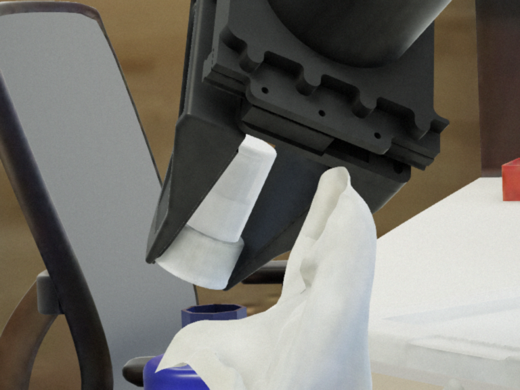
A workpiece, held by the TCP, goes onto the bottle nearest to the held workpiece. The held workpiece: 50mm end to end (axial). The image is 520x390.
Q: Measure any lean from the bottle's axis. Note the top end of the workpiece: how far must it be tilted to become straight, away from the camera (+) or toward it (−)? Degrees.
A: 10°
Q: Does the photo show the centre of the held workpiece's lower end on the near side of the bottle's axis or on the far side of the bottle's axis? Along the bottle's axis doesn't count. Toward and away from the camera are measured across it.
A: Far side
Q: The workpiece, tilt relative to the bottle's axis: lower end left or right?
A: Left
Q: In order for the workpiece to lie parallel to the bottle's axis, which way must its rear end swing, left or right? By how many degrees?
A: Left, 26°
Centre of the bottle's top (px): [213, 308]
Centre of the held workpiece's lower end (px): [188, 270]
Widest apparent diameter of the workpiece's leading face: 80 px
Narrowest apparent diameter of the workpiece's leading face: 22 px
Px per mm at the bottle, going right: 2.9
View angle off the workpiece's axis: 74°
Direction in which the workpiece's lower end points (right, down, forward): [-0.41, 0.89, 0.22]
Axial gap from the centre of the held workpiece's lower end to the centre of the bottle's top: 12.7 mm
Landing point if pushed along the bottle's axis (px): [190, 306]
